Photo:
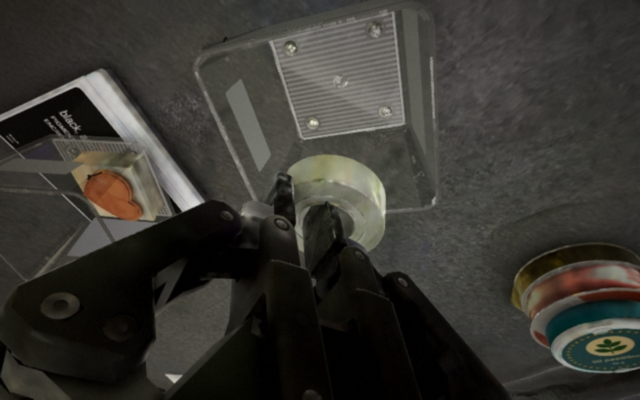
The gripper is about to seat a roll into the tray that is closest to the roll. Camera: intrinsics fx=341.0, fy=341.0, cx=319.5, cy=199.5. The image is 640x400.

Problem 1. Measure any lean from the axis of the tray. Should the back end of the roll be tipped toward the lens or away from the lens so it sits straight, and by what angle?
Toward the lens, 3.1°

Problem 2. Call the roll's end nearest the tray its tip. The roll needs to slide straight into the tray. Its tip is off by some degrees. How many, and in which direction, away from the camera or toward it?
3.1 degrees, toward the camera.

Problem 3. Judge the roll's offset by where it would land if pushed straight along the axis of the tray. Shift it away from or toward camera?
Toward

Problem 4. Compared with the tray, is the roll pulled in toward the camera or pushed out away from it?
Pushed out

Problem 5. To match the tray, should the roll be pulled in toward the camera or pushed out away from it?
Pulled in

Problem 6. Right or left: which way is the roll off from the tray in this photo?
It's off to the right.

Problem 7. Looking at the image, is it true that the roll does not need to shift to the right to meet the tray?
Yes
